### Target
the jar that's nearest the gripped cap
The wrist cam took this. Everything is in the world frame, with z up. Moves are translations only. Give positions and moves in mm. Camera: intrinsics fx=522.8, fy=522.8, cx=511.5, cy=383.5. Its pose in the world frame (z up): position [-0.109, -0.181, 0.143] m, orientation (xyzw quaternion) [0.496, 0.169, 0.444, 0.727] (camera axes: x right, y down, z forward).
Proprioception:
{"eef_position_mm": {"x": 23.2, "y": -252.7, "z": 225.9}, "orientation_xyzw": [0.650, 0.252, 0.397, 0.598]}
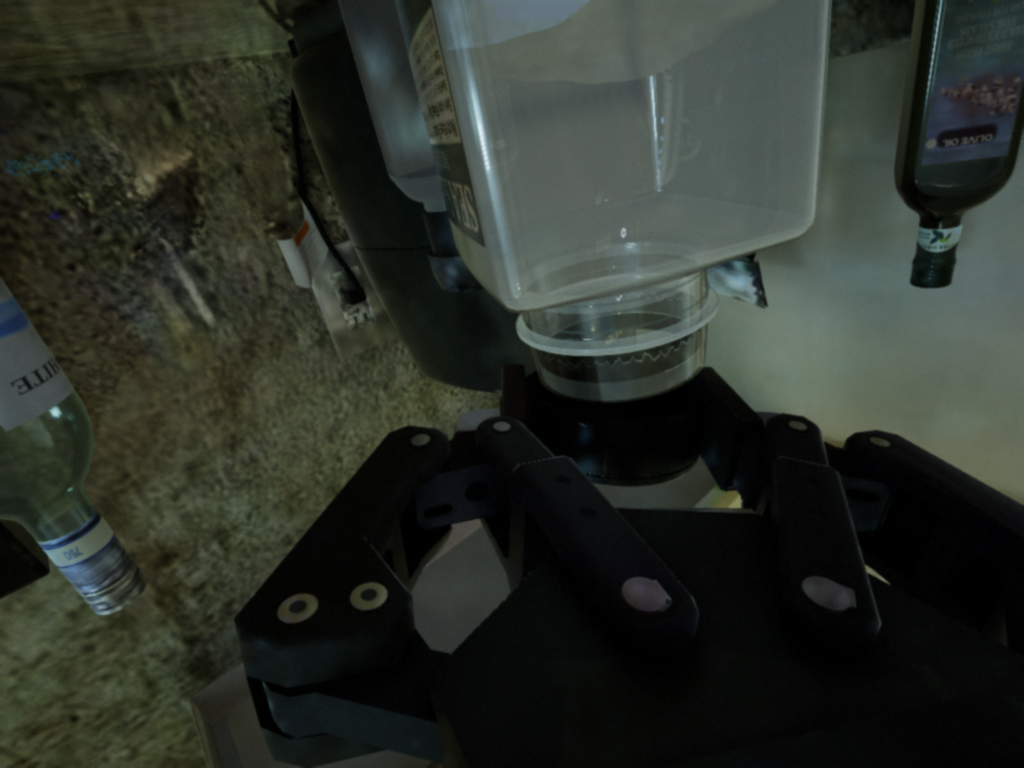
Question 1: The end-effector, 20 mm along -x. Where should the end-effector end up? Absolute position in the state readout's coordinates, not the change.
{"x": 3.2, "y": -252.7, "z": 225.9}

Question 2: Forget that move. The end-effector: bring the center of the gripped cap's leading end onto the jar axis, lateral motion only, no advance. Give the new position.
{"x": 25.2, "y": -250.6, "z": 225.9}
